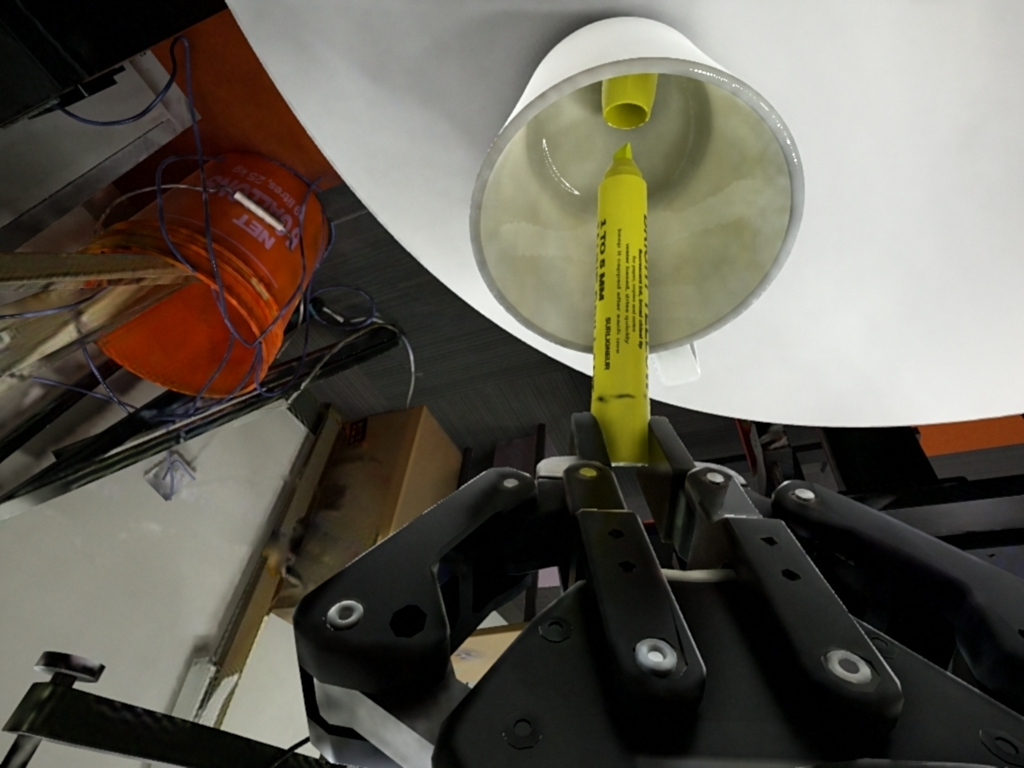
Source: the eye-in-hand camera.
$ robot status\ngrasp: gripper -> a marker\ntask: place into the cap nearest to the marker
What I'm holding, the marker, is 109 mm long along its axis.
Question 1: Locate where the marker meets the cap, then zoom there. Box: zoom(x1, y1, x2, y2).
zoom(510, 50, 710, 250)
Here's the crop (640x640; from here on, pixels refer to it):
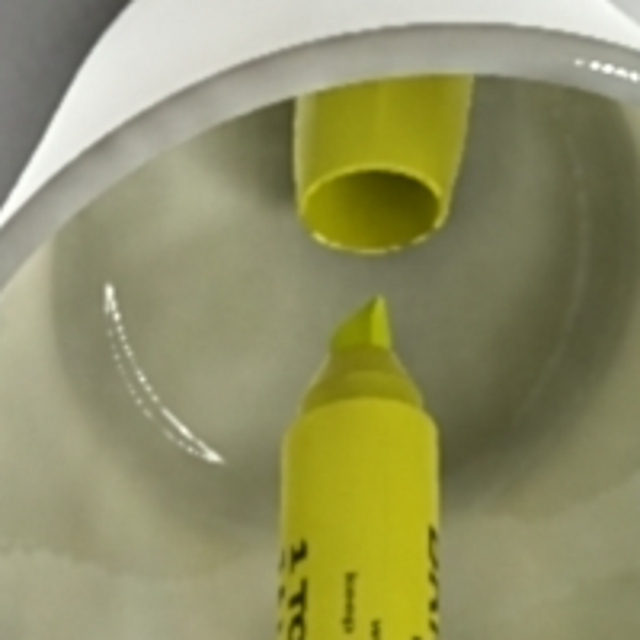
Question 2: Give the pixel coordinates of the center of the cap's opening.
(371, 211)
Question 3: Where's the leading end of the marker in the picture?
(365, 303)
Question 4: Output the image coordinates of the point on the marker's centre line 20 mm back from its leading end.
(363, 474)
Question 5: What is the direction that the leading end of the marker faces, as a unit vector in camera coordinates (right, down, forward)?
[0.05, -0.98, 0.18]
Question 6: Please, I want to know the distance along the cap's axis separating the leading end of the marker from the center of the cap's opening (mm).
11.8 mm
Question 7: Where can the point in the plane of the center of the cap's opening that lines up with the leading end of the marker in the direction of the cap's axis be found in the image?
(375, 199)
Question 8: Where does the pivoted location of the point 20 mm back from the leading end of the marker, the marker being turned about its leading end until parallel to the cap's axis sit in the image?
(347, 481)
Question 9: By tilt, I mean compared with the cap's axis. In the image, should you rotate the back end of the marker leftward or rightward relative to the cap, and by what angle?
Leftward, 4°
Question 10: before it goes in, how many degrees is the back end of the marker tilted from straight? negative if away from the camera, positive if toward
+5°
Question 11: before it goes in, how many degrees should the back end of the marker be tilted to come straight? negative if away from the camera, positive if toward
-5°
